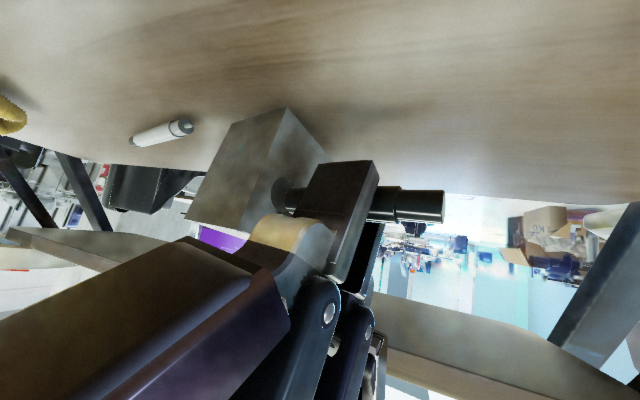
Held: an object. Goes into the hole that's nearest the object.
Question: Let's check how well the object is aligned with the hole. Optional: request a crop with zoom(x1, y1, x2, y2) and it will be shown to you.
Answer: zoom(240, 150, 340, 250)
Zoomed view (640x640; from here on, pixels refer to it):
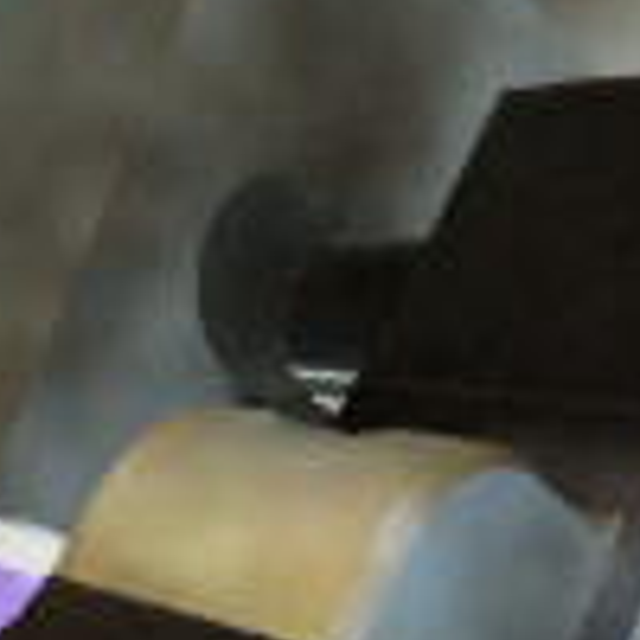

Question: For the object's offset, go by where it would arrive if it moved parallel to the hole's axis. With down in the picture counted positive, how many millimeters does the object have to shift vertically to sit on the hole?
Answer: -2.6 mm

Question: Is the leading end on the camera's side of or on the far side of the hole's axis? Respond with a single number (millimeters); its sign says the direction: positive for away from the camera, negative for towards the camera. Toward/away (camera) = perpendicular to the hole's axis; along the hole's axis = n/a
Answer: -3.9

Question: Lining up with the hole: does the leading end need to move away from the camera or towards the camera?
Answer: away
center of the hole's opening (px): [281, 284]
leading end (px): [345, 323]
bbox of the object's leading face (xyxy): [281, 235, 402, 410]
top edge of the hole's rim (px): [285, 174]
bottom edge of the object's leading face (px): [342, 411]
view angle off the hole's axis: 45°
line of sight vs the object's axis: 47°
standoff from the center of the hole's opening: 10.2 mm
